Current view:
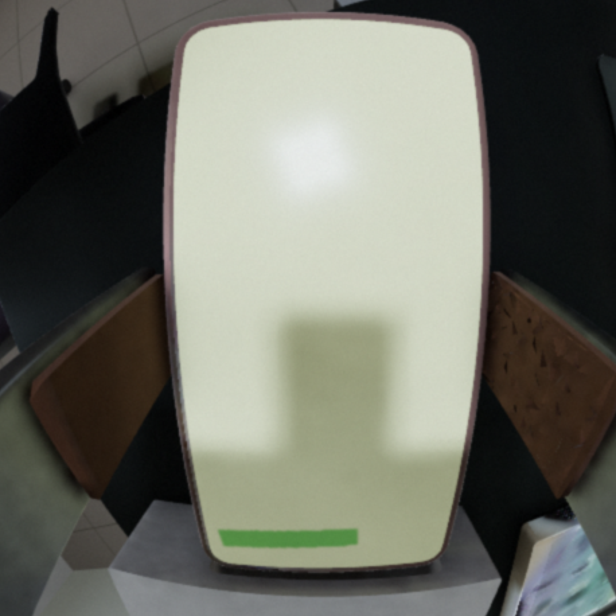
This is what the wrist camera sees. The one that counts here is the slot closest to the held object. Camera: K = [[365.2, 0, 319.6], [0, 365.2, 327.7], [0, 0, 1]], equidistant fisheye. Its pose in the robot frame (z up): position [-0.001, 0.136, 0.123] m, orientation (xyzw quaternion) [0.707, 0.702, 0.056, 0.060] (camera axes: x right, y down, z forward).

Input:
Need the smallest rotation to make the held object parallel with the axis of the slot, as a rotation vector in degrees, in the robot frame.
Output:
[0, -2, 0]
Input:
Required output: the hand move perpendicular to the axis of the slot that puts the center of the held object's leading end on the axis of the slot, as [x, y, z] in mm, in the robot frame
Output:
[0.0, 0.5, -3.9]
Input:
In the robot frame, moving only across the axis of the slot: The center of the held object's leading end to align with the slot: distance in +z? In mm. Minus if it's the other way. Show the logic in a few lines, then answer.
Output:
Move right ≈ 0.5 mm, along [0.01, 1.00, 0.02]
Move away from the camera ≈ 3.9 mm, along [0.00, 0.02, -1.00]
z: 0.5 × 0.02 + 3.9 × -1.0 = -3.9 mm
Answer: -3.9
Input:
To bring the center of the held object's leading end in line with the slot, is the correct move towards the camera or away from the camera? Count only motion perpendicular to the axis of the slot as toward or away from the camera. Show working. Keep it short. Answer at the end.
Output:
Leading end at [324, 565], slot at [326, 568]
Gap along the axis ≈ 5.5 mm
Pushed straight in, it lands at [324, 575]
Its miss has a component of 7.9 px towards the camera
Scale that way ≈ 2.05 px/mm
Offset = 7.9 / 2.05 = 3.9 mm
Answer: Away
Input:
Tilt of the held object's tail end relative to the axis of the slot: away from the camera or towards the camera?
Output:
Towards
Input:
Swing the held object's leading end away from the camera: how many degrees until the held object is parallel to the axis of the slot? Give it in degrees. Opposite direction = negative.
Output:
-2
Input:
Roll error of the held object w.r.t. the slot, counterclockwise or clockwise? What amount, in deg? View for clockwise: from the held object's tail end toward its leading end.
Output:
0°
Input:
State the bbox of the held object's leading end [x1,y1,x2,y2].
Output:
[219, 552, 427, 574]
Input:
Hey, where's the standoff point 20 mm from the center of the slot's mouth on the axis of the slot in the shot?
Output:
[327, 526]
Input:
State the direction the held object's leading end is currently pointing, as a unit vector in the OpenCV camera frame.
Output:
[0.00, 0.98, 0.19]
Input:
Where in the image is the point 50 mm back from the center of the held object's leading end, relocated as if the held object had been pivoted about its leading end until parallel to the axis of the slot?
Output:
[327, 432]
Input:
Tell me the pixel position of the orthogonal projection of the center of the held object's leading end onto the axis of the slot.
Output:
[326, 557]
